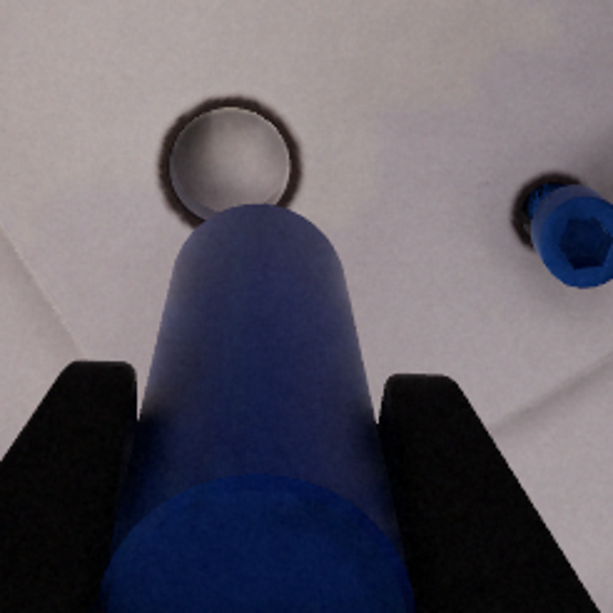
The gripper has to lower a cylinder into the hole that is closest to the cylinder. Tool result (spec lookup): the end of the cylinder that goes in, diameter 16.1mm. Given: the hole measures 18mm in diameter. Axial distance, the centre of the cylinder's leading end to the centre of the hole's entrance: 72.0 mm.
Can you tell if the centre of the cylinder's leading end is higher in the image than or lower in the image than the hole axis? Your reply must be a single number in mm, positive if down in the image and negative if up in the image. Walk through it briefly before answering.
Leading end at [258, 289], hole at [229, 167]
Gap along the axis ≈ 72.0 mm
Pushed straight in, it lands at [259, 136]
Its miss has a component of 31.6 px up in the image
Scale that way ≈ 6.62 px/mm
Offset = 31.6 / 6.62 = 4.8 mm
Answer: -4.8

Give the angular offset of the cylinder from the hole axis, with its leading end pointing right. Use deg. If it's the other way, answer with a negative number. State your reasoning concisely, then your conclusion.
Leading end at [258, 289]
30 mm back along its center line: [259, 448]
If it were straight, that would be at [258, 438]
The difference has a component of 1.3 px right
At about 15.66 px/mm, that's 1.3 / 15.66 = 0.1 mm
Its rear end leans asin(0.1 / 30) = 0° that way
Answer: 0

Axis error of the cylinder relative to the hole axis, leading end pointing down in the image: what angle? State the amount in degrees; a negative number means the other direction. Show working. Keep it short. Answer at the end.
Leading end at [258, 289]
30 mm back along its center line: [259, 448]
If it were straight, that would be at [258, 438]
The difference has a component of 9.7 px down in the image
At about 15.09 px/mm, that's 9.7 / 15.09 = 0.6 mm
Its rear end leans asin(0.6 / 30) = 1° that way, so its leading end points up in the image
Answer: -1

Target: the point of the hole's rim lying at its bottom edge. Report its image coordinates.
[230, 227]

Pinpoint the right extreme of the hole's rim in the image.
[290, 167]

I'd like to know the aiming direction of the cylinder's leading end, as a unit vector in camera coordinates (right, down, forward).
[-0.03, -0.11, 0.99]

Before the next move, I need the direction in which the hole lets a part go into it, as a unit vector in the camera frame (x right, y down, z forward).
[-0.03, -0.09, 1.00]

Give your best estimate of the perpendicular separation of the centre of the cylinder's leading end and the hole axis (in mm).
6.5 mm
